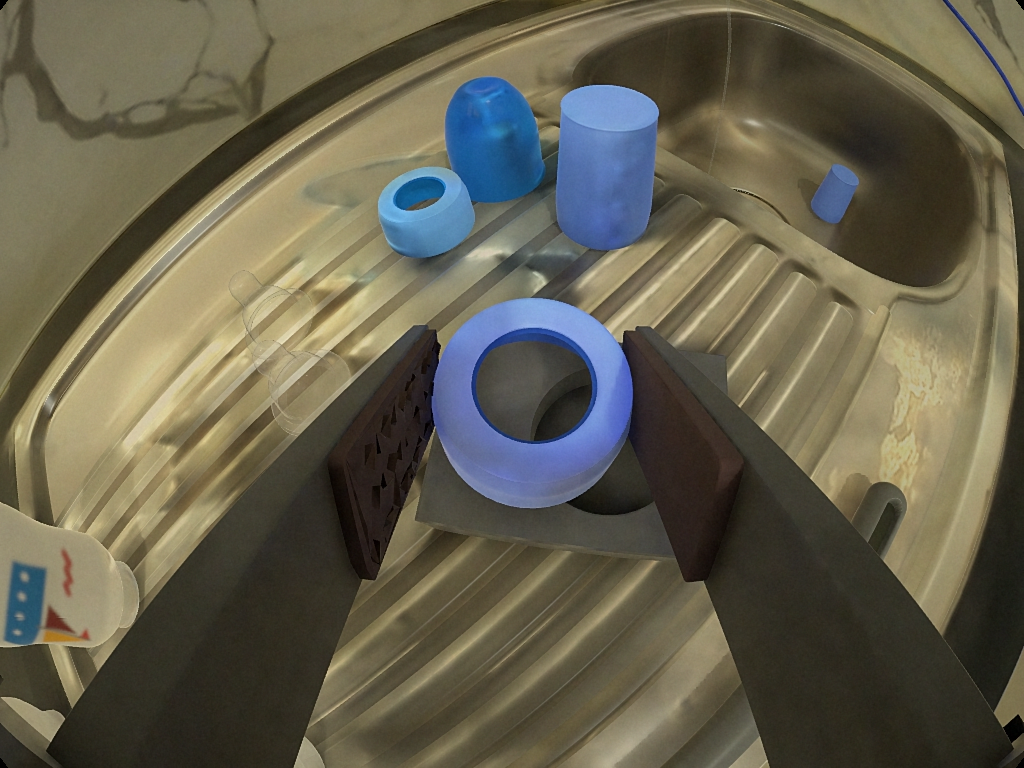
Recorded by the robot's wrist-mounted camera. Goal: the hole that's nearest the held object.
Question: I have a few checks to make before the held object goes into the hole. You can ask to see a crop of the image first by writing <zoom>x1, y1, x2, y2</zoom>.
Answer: <zoom>270, 200, 770, 700</zoom>
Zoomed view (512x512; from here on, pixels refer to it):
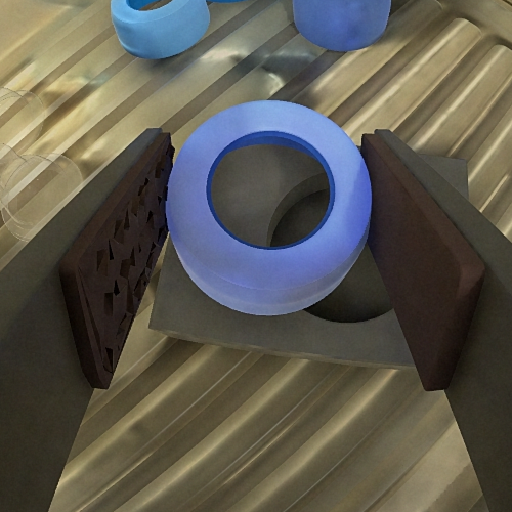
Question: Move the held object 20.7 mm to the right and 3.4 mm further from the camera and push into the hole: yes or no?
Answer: No. Tilt the held object's upper end 5.5° to the left, pivoting on its leading end. Then make that move, and push it straight in.
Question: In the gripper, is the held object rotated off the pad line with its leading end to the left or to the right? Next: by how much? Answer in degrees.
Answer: 1.1° left
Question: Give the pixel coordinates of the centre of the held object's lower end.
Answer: (267, 220)
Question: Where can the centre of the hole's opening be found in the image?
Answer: (347, 242)
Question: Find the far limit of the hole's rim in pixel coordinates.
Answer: (350, 170)
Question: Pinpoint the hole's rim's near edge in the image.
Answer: (340, 322)
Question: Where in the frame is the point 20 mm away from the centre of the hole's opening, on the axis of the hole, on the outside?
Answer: (355, 217)
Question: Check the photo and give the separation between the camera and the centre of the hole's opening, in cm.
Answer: 12.6 cm
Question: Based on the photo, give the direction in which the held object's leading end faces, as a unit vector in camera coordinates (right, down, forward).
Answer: [0.01, 0.38, 0.93]
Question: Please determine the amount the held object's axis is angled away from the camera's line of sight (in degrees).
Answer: 18.2
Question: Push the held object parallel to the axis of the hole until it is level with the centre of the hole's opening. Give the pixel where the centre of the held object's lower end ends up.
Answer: (272, 247)
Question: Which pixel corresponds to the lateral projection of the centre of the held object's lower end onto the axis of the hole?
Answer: (356, 214)
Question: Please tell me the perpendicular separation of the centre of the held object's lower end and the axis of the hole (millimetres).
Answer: 21.0
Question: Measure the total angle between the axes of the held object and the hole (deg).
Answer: 5.7
